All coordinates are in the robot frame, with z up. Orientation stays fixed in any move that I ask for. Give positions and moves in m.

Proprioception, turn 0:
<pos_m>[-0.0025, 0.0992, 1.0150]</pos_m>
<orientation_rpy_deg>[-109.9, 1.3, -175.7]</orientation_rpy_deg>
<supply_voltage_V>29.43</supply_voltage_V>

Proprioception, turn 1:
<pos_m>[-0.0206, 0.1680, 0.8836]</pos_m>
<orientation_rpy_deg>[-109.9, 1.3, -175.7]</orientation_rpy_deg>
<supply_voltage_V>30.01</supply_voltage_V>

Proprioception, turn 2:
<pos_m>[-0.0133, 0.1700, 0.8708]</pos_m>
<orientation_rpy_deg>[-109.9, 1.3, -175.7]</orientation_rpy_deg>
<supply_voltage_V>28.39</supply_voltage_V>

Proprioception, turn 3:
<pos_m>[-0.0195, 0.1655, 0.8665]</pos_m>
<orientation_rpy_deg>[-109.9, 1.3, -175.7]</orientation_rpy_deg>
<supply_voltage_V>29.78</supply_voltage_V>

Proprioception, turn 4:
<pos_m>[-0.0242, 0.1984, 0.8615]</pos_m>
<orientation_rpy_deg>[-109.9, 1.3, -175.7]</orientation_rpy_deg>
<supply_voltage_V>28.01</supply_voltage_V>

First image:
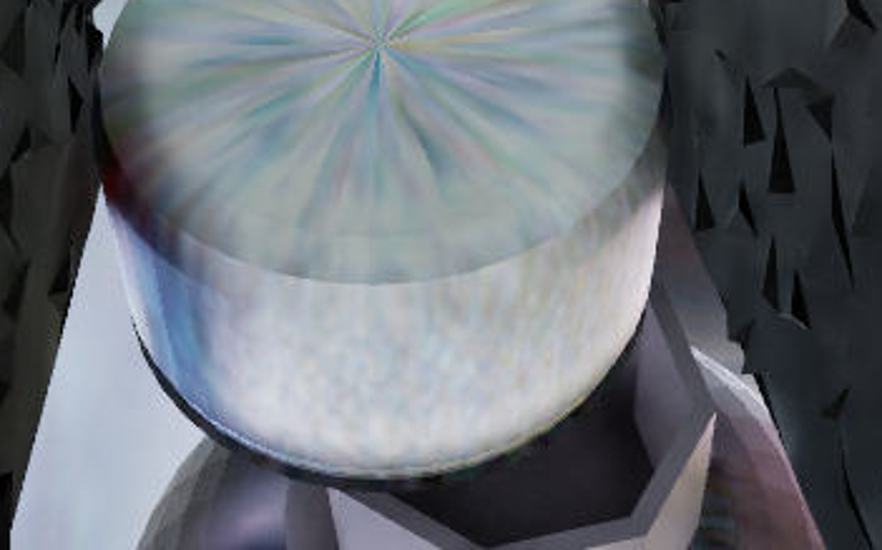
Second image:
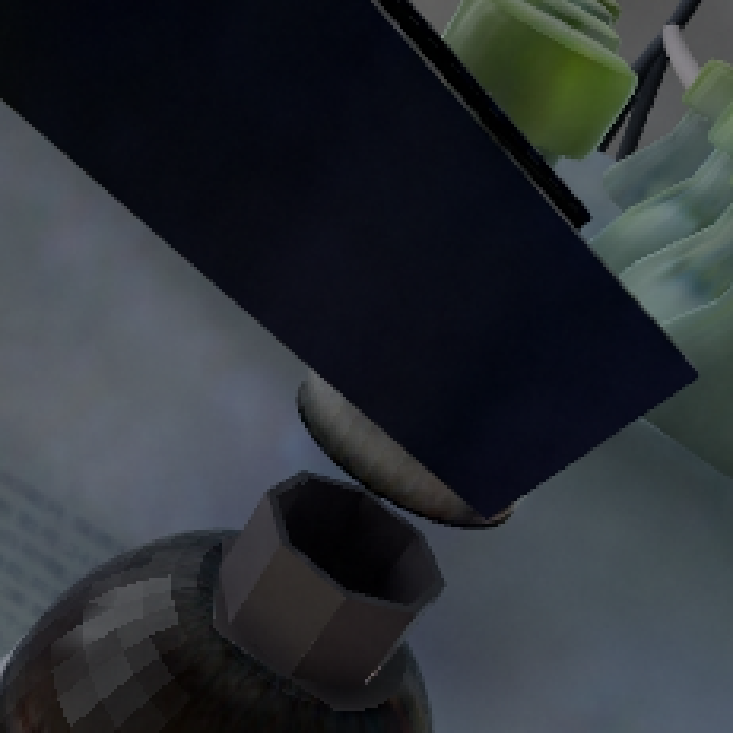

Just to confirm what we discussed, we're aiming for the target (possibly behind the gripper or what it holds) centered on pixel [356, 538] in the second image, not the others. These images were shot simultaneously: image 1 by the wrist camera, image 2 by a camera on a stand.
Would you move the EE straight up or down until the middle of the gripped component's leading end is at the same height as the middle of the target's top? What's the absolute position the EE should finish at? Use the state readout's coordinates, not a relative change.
[-0.0242, 0.1984, 0.8499]
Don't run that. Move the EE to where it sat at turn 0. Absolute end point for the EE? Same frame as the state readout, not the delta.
[-0.0025, 0.0992, 1.0150]
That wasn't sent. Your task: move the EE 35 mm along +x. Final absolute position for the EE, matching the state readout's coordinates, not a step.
[0.0108, 0.1984, 0.8615]
